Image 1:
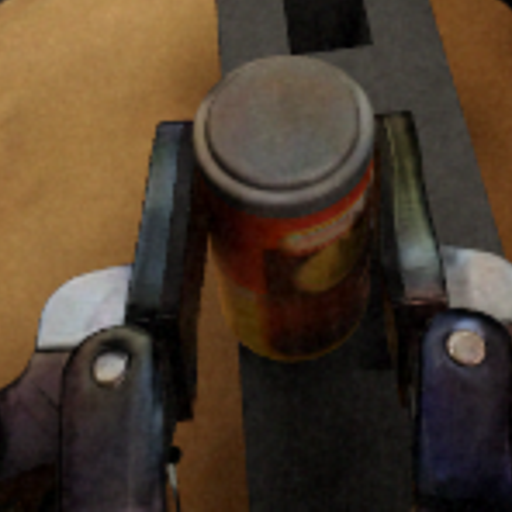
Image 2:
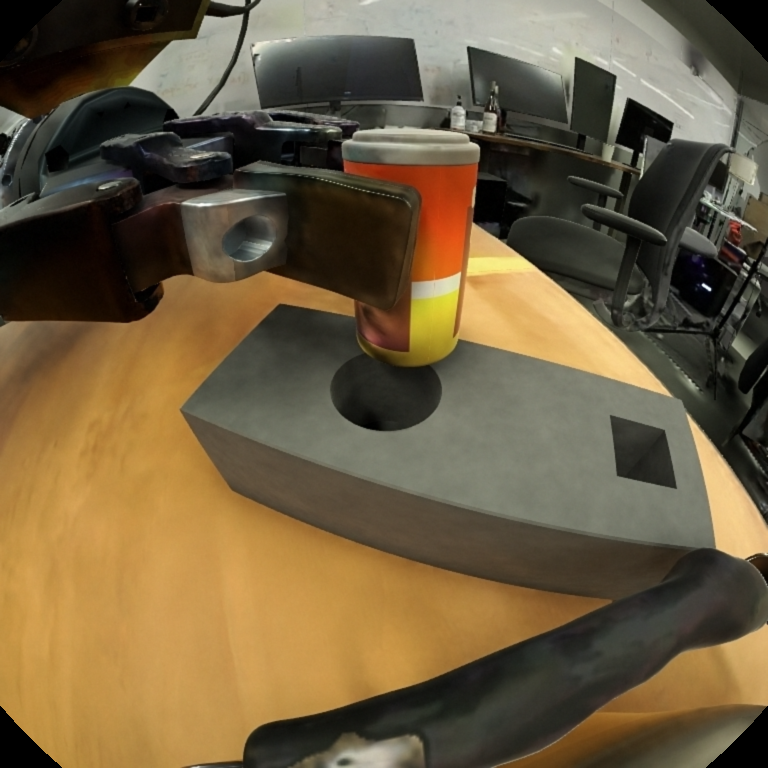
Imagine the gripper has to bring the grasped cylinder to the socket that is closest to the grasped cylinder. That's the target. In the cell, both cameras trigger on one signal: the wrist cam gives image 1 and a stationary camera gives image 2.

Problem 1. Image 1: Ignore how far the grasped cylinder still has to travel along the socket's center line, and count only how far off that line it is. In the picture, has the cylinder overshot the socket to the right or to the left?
It has overshot to the left.
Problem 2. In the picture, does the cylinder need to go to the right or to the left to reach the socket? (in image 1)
It needs to go to the right.
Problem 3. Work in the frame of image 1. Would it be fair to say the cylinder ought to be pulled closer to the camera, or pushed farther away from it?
pushed
